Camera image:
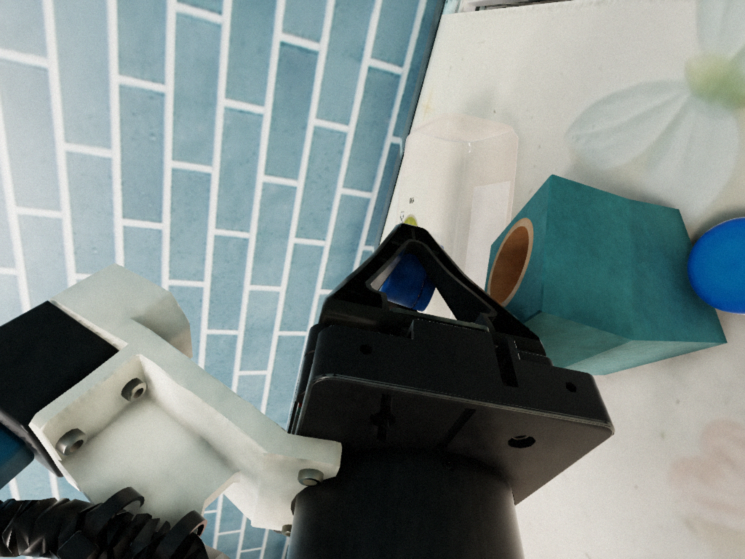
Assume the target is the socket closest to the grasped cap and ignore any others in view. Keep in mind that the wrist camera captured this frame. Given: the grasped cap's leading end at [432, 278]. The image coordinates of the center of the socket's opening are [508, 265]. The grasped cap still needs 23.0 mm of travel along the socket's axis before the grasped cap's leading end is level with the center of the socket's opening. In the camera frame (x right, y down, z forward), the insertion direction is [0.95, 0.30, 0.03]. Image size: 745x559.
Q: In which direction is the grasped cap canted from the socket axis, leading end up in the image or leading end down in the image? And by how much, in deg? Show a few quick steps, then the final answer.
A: Leading end at [432, 278]
10 mm back along its center line: [410, 272]
If it were straight, that would be at [410, 271]
The difference has a component of 0.2 px down in the image
At about 2.28 px/mm, that's 0.2 / 2.28 = 0.1 mm
Its rear end leans asin(0.1 / 10) = 1° that way, so its leading end points up in the image
Final answer: 1 degree up

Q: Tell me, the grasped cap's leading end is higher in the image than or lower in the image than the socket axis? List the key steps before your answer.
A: Leading end at [432, 278], socket at [508, 265]
Gap along the axis ≈ 23.0 mm
Pushed straight in, it lands at [481, 294]
Its miss has a component of 35.2 px down in the image
Scale that way ≈ 2.42 px/mm
Offset = 35.2 / 2.42 = 14.5 mm
Final answer: lower

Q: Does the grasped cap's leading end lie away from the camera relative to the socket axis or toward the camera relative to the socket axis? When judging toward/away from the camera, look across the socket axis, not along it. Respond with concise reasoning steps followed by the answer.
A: Leading end at [432, 278], socket at [508, 265]
Gap along the axis ≈ 23.0 mm
Pushed straight in, it lands at [481, 294]
Its miss has a component of 15.6 px away from the camera
Scale that way ≈ 0.76 px/mm
Offset = 15.6 / 0.76 = 20.5 mm
Final answer: away
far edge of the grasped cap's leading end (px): [427, 275]
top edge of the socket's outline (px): [521, 226]
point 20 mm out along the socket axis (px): [459, 250]
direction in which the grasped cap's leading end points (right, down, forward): [0.96, 0.29, 0.03]
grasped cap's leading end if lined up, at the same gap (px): [451, 247]
